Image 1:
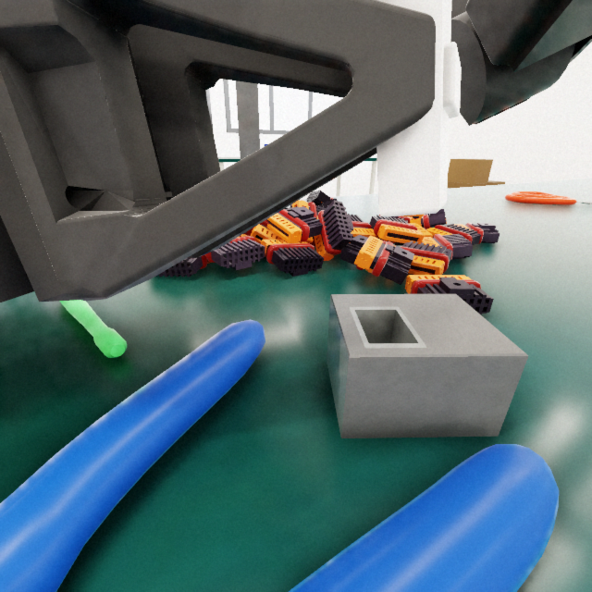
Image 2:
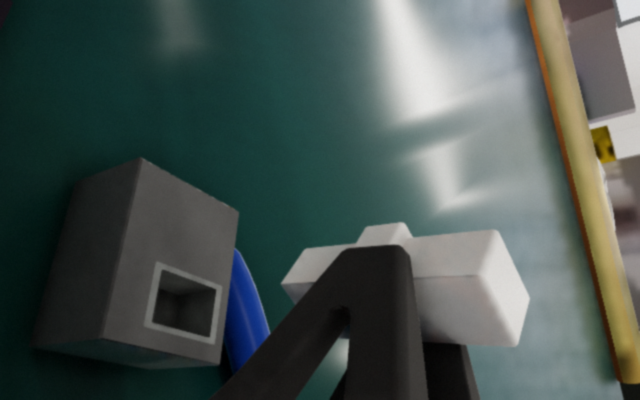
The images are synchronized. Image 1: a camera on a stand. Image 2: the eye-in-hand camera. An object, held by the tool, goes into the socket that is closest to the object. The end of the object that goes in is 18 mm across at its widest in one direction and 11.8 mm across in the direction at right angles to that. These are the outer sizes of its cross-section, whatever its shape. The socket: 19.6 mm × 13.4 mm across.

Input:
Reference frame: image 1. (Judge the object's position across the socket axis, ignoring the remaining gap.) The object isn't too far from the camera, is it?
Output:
No, it isn't.

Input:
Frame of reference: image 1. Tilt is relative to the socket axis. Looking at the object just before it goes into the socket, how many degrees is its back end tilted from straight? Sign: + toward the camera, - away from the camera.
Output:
-4°

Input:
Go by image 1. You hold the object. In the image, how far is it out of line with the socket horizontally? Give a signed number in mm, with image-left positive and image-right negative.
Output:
-3.4 mm

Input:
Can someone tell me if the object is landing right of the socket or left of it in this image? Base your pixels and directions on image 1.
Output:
It's landing right of it.

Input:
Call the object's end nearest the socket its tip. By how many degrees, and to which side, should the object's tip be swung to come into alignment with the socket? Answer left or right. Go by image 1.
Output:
9 degrees, left

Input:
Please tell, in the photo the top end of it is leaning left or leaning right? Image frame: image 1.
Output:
left
